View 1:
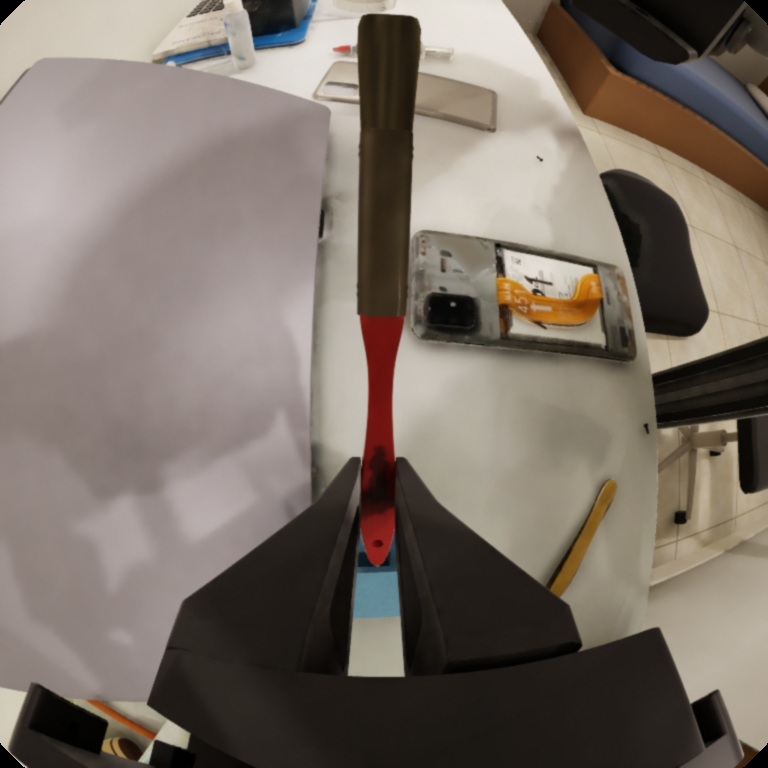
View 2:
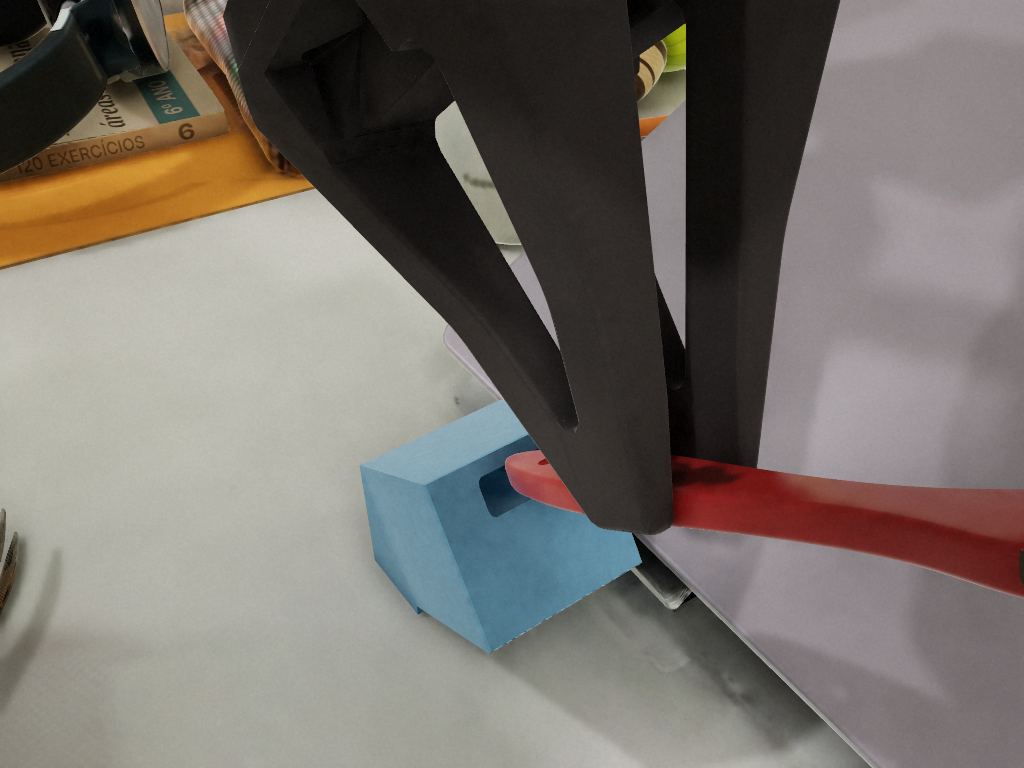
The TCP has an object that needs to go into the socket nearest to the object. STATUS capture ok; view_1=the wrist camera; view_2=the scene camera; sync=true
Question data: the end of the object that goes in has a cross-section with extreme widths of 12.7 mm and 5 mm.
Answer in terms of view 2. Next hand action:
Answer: Shift the object 1.8 mm down in the image and 3.0 mm away from the camera. Then guide it straight in.
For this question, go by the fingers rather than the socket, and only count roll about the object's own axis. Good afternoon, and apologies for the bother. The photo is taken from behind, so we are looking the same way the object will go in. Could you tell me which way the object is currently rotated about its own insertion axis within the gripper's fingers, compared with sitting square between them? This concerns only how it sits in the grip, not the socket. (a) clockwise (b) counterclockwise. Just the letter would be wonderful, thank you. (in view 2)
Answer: b
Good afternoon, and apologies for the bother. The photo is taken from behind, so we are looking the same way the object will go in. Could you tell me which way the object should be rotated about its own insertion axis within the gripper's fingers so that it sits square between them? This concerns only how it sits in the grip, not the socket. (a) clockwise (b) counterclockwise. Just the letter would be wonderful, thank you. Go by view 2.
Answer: a
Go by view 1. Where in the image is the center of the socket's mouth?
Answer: (372, 559)
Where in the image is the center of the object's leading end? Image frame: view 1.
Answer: (376, 561)
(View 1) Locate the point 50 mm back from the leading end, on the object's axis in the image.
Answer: (378, 463)
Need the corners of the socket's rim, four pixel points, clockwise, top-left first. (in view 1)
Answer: (352, 552), (390, 551), (392, 565), (353, 567)
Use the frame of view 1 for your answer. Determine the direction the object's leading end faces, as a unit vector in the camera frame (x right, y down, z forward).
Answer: [-0.02, 0.90, 0.43]
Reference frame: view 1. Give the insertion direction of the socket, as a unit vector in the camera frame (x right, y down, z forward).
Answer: [-0.05, 0.91, 0.41]
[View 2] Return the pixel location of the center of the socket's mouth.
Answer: (521, 480)
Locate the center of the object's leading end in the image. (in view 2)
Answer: (514, 468)
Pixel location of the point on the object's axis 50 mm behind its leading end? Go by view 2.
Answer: (697, 493)
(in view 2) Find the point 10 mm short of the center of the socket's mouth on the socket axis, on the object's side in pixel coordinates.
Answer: (547, 486)
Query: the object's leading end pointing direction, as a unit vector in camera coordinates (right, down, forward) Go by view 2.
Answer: [-0.45, 0.02, 0.89]
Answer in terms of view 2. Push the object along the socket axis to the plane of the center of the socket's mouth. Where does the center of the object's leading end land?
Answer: (508, 467)
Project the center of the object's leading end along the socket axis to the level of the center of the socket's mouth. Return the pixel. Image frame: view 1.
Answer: (376, 565)
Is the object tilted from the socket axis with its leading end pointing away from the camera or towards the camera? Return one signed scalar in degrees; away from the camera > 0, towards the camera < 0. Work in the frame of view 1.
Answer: 1
